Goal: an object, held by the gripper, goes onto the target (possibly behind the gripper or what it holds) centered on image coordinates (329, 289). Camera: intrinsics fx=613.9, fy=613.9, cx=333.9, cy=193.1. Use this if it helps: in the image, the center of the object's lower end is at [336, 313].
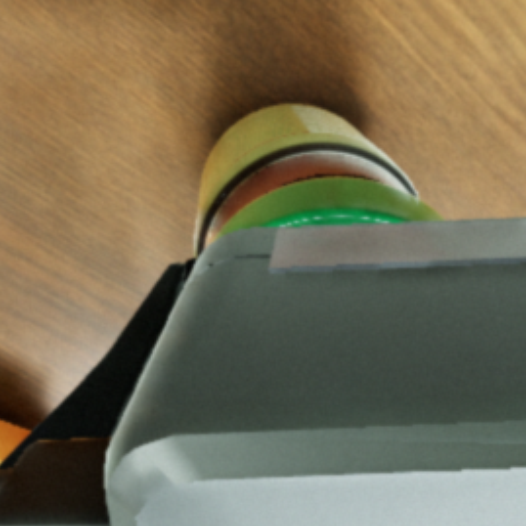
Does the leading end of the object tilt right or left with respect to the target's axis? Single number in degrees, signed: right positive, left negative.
9.3

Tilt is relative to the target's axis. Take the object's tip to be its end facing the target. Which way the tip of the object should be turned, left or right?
It should be turned to the left.
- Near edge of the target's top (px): [287, 181]
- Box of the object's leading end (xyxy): [192, 176, 480, 430]
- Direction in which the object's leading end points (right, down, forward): [-0.02, -0.34, 0.94]
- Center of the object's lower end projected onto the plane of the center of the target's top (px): [329, 294]
